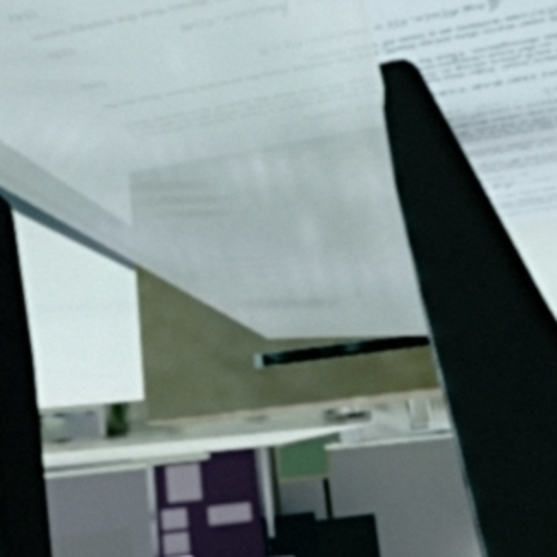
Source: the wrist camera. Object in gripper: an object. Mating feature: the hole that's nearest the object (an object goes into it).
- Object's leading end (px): (349, 332)
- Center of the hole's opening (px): (344, 349)
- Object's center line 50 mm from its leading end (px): (320, 302)
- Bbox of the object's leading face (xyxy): [267, 326, 434, 338]
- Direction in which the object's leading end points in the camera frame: [0.23, 0.25, 0.94]
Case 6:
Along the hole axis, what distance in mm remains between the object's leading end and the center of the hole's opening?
Can't tell exactly when looking along the axis: roughly 0 to 9 mm. A side view would help.
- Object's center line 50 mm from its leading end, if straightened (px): (315, 303)
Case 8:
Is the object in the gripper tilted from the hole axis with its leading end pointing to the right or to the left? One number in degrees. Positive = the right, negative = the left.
-1
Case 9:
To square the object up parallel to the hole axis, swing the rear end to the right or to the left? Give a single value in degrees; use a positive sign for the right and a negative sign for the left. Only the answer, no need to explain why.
-1
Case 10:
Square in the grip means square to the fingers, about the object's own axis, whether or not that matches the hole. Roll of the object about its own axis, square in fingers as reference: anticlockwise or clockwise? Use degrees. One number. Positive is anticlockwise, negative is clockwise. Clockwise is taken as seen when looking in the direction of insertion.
-7
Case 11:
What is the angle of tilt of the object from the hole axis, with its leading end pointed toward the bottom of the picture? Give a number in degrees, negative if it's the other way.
0
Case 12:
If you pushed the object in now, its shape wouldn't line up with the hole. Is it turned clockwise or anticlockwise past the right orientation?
It's turned clockwise past it.
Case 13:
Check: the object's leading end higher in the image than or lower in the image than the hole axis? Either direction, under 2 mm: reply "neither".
Higher
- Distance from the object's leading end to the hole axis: 4.5 mm
